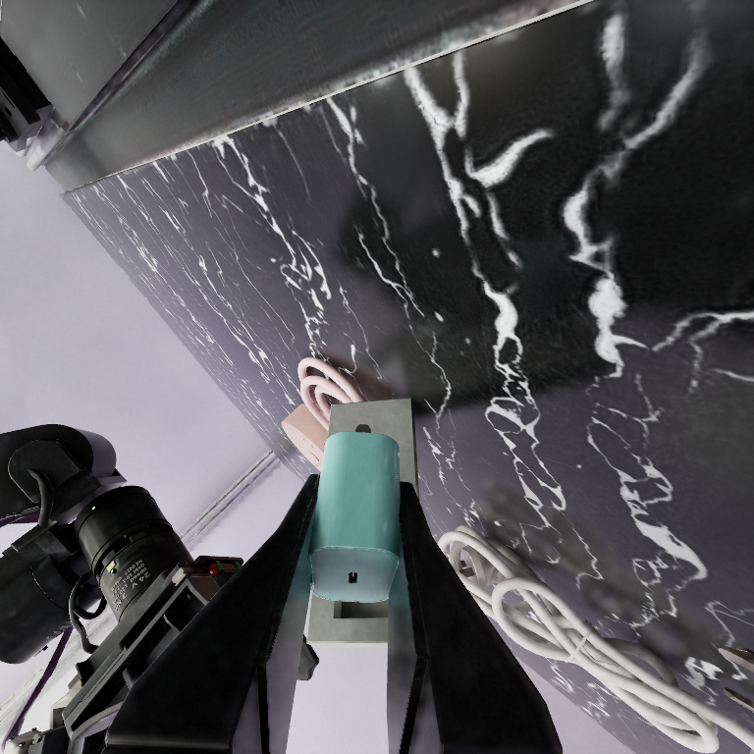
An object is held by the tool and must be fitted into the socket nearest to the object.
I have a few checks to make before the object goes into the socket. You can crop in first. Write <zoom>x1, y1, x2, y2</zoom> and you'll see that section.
<zoom>250, 410, 500, 660</zoom>
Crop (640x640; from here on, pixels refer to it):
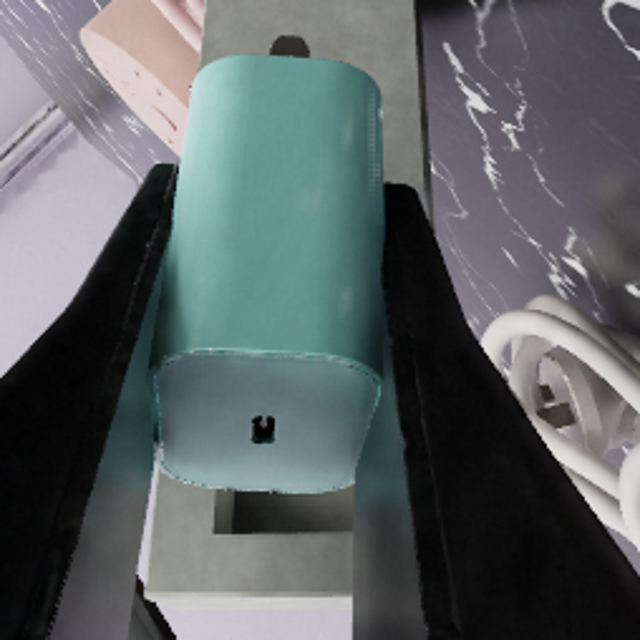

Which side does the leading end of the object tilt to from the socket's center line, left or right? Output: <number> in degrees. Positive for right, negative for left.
-13

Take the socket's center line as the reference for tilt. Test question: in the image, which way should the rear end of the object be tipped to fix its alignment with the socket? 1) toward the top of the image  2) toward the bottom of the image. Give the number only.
2

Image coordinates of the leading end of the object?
(268, 341)

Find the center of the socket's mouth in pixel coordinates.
(301, 391)

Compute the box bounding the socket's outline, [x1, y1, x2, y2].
[212, 266, 385, 534]

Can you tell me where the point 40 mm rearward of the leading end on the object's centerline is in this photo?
(280, 196)

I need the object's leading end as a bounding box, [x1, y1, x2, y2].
[186, 215, 335, 495]

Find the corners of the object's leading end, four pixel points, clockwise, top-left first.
(218, 215), (335, 222), (329, 495), (186, 487)

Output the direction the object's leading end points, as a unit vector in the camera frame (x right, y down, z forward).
[-0.08, 0.74, 0.67]

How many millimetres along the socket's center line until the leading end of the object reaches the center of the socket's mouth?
28.9 mm

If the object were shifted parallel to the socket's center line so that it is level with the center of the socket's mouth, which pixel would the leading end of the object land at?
(301, 391)

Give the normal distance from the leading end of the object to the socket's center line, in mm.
0.0 mm
